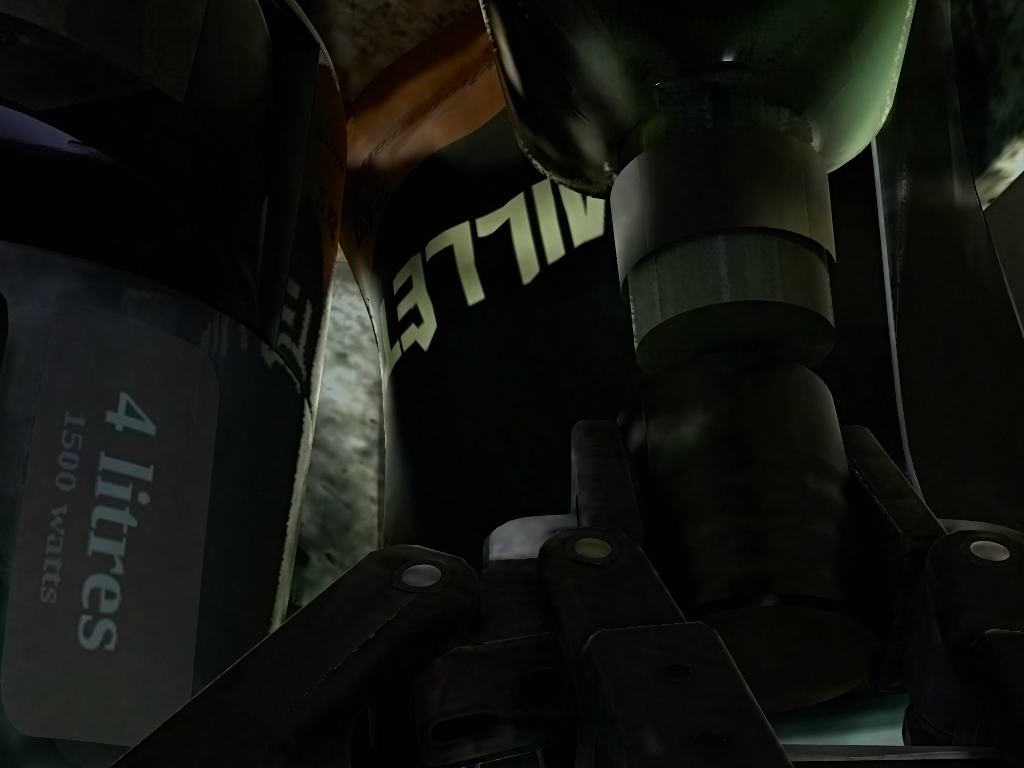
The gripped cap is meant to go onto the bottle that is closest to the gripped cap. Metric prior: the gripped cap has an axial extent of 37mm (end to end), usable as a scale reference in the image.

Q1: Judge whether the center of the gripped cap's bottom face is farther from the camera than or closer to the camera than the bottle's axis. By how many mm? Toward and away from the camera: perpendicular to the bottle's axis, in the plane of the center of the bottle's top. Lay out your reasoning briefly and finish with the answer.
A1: Leading end at (724, 423), bottle at (734, 349)
Gap along the axis ≈ 7.5 mm
Pushed straight on, it lands at (719, 376)
Its miss has a component of 25.1 px farther from the camera
Scale that way ≈ 3.1 px/mm
Offset = 25.1 / 3.1 = 8.1 mm
=> Farther, 8.1 mm

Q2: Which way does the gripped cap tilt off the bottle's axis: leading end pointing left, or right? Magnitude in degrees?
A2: Left, 2 degrees

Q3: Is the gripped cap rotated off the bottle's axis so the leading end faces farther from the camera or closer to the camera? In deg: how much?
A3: Farther, 14 degrees
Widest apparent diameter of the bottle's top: 201 px
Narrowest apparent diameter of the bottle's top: 89 px
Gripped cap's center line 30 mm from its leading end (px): (750, 610)
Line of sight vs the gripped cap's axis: 52 degrees
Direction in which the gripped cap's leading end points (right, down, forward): [0.01, -0.76, 0.65]
